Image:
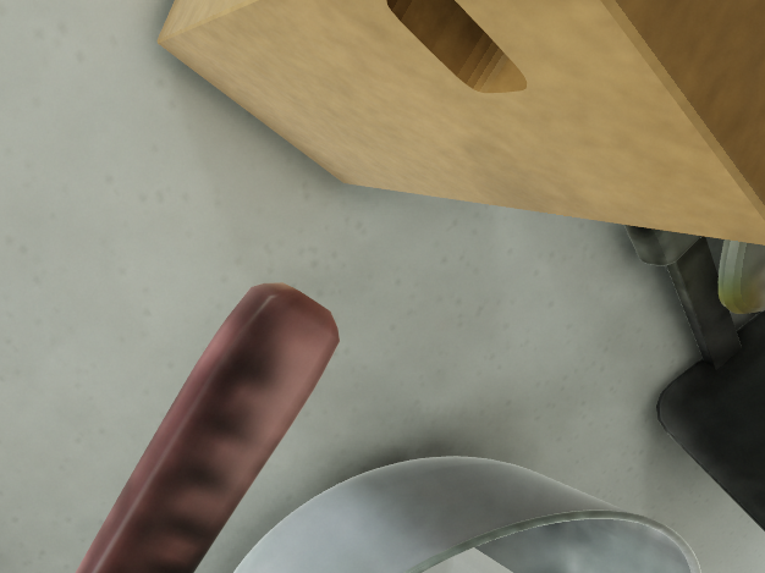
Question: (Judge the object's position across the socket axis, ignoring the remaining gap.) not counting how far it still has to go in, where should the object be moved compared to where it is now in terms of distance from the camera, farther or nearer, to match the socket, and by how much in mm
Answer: nearer, 6.2 mm
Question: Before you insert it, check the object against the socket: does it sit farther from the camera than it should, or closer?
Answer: Farther
